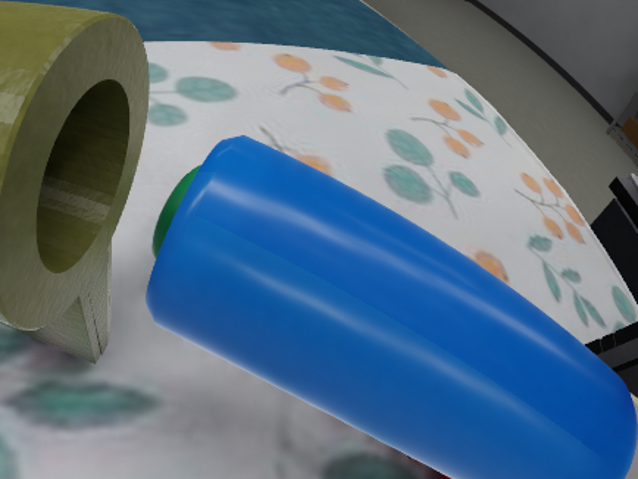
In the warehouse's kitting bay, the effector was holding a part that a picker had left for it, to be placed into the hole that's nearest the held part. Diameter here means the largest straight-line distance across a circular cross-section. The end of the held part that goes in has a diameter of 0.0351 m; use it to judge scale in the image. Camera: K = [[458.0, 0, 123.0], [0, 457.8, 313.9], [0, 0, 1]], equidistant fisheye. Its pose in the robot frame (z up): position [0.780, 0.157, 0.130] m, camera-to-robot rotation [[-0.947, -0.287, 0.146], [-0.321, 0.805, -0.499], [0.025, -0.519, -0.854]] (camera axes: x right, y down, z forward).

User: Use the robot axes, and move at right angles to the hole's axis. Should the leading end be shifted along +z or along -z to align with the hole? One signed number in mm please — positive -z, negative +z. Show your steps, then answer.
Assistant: Move toward the bottom of the picture ≈ -2.3 mm, along [0.06, 0.72, -0.69]
Move to the far side ≈ -0.6 mm, along [-0.06, -0.69, -0.72]
z: -2.3 × -0.69 + -0.6 × -0.72 = 2.0 mm
=> -2.0
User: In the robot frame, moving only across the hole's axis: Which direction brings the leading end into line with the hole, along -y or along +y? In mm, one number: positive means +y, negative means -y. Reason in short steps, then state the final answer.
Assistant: Move toward the bottom of the picture ≈ -2.3 mm, along [0.06, 0.72, -0.69]
Move to the far side ≈ -0.6 mm, along [-0.06, -0.69, -0.72]
y: -2.3 × 0.72 + -0.6 × -0.69 = -1.2 mm
=> -1.2
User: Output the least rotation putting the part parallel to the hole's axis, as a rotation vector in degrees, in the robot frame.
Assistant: [0, 3, 5]
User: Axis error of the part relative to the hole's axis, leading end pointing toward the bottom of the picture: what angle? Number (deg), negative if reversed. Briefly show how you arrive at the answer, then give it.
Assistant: Leading end at [188, 224]
50 mm back along its center line: [438, 357]
If it were straight, that would be at [448, 329]
The difference has a component of 29.8 px toward the bottom of the picture
At about 5.7 px/mm, that's 29.8 / 5.7 = 5.2 mm
Its rear end leans asin(5.2 / 50) = 6° that way, so its leading end points toward the top of the picture
=> -6
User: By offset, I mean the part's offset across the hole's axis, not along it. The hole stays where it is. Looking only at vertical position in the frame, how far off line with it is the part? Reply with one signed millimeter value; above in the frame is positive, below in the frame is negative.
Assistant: -2.3 mm
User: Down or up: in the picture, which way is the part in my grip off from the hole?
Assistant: down
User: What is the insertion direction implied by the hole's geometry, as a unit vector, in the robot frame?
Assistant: [1.00, -0.09, 0.00]
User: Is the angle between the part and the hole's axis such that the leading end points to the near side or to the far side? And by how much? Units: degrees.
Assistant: Far side, 1°
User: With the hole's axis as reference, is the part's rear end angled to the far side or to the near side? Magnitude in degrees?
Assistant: Near side, 1°
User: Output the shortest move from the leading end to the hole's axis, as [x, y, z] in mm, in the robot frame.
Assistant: [-0.1, -1.2, 2.1]
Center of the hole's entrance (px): [89, 178]
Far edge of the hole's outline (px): [117, 187]
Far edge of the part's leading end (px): [200, 227]
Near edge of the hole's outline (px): [46, 163]
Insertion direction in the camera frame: [-0.92, -0.36, 0.19]
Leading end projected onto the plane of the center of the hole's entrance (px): [86, 190]
